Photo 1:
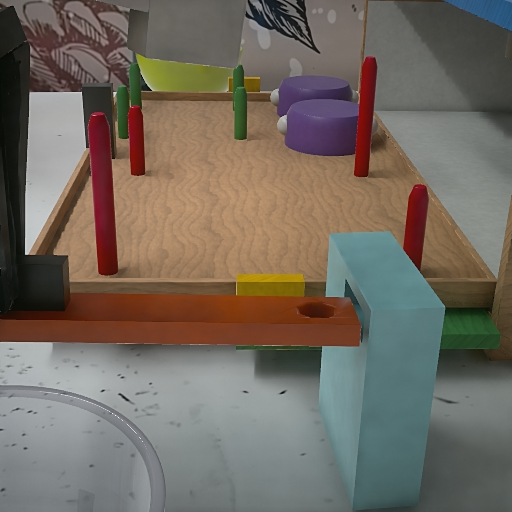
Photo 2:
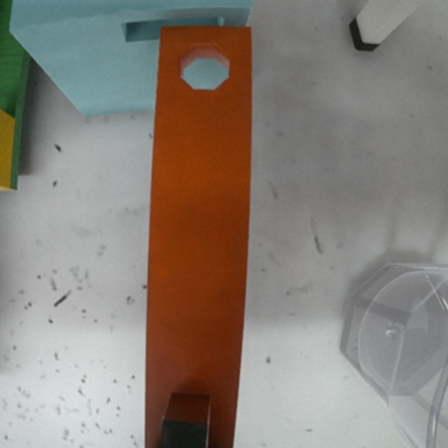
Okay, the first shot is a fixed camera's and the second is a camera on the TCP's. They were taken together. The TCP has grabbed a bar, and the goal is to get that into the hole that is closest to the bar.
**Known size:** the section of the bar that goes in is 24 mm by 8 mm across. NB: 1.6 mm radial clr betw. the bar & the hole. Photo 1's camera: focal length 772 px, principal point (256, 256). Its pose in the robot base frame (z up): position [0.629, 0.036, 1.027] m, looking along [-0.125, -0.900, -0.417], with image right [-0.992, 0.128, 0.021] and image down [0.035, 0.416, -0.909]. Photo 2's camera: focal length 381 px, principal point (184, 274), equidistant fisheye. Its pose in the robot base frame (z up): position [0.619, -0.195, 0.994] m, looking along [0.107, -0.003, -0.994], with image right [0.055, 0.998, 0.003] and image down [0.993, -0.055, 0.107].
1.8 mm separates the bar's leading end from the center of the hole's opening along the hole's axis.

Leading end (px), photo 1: (354, 321)
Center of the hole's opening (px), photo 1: (353, 309)
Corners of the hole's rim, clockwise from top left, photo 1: (345, 278), (364, 314), (362, 343), (343, 305)
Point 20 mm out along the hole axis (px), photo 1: (297, 312)
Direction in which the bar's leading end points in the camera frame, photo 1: [1.00, 0.02, 0.05]
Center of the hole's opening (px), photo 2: (172, 29)
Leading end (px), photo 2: (206, 32)
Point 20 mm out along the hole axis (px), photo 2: (176, 93)
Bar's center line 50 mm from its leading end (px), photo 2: (200, 210)
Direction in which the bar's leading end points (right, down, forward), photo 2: [0.04, -0.99, -0.09]
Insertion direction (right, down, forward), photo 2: [-0.06, -0.99, -0.11]
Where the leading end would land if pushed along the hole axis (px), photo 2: (205, 26)
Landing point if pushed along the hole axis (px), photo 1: (360, 320)
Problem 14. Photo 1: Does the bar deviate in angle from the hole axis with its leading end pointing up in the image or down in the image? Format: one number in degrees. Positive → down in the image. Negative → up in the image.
3
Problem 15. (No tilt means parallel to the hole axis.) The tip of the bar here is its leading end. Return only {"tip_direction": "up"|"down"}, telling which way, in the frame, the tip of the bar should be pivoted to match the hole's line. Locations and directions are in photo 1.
{"tip_direction": "up"}
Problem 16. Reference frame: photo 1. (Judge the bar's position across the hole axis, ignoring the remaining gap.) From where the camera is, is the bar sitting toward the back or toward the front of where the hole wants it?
front
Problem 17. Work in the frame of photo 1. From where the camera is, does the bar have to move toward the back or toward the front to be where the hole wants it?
back
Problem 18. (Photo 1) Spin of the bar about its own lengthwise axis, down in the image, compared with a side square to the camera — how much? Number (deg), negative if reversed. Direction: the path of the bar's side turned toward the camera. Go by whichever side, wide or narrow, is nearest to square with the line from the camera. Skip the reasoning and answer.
23
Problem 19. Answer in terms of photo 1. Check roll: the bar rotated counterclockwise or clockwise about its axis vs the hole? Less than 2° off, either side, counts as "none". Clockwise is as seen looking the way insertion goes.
Counterclockwise
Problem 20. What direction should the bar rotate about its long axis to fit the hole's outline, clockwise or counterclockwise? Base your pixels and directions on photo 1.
Clockwise
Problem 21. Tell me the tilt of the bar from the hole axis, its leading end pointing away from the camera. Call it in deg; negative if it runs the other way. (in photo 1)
-4
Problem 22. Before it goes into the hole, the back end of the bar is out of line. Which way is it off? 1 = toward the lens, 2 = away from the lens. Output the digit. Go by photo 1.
2
